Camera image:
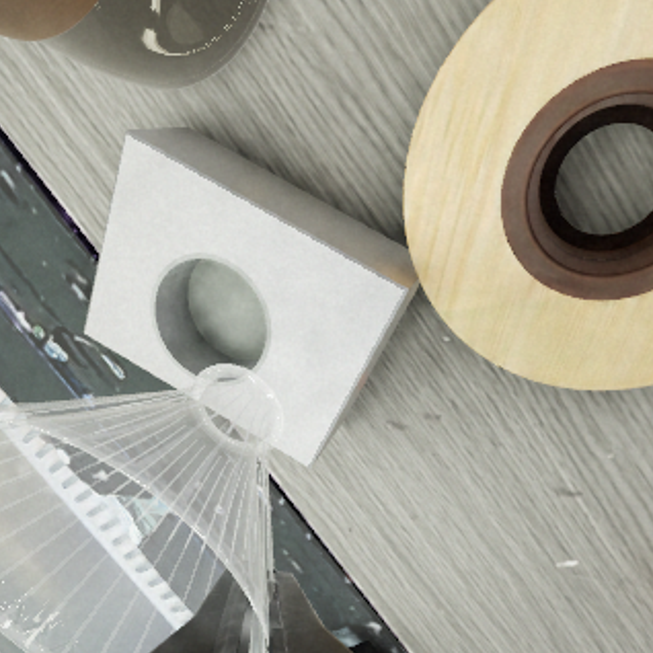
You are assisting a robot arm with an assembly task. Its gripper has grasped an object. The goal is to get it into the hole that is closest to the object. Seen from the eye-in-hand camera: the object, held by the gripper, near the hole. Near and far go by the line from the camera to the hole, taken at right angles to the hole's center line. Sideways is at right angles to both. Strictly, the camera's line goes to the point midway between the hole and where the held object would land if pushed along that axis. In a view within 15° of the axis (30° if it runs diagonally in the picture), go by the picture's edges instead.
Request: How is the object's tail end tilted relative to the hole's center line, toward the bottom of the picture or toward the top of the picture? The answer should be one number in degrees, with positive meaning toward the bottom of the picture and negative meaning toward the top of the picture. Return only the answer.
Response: 5
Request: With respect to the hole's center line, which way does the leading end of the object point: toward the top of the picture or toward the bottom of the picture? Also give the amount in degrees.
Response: up, 5°
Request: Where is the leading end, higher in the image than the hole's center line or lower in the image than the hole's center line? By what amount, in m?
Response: lower, 0.029 m
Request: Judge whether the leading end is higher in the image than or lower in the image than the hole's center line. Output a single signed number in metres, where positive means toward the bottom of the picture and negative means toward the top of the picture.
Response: 0.029
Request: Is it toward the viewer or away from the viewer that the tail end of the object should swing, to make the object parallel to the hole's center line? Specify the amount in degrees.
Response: toward, 6°
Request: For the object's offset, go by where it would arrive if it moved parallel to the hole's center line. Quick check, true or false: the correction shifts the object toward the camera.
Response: False
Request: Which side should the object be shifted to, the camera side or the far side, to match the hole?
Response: The far side, 10 mm.
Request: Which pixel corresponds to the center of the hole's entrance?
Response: (209,323)
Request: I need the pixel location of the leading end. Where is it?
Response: (239,409)
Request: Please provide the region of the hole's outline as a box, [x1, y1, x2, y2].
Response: [154, 259, 266, 381]
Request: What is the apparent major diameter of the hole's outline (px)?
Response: 130 px
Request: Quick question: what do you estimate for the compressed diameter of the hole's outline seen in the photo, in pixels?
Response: 104 px
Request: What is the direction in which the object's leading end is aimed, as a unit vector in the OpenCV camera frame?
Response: [0.37, -0.58, 0.73]
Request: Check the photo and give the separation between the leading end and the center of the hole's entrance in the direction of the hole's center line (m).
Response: 0.030 m
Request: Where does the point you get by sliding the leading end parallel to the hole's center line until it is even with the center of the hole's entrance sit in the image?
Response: (275,375)
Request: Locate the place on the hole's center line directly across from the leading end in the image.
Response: (164,350)
